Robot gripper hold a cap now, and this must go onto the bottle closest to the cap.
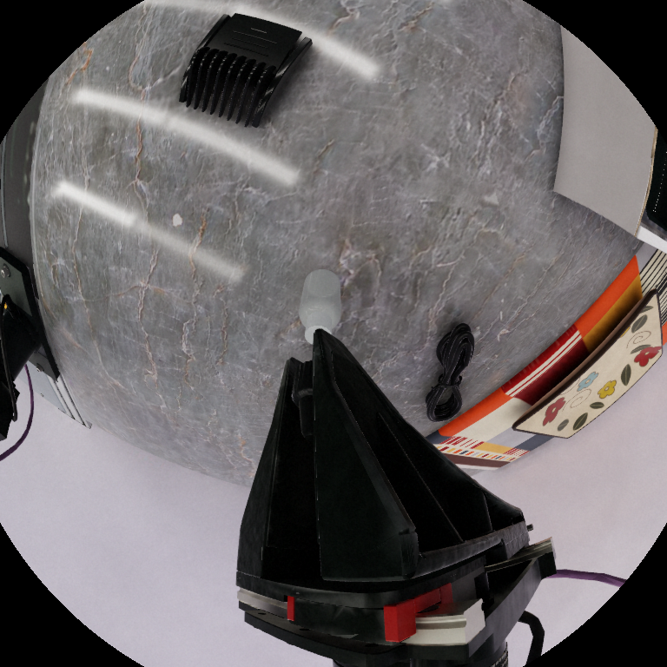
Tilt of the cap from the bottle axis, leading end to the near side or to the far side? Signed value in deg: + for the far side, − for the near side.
0
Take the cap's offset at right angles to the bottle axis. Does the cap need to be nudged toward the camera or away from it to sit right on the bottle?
Away from it
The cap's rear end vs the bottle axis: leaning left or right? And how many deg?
0°
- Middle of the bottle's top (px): (318, 335)
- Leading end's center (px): (315, 374)
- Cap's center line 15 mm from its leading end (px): (313, 409)
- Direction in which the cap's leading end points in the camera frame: [0.00, -0.66, 0.75]
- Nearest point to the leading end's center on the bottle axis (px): (315, 378)
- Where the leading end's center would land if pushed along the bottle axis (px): (318, 331)
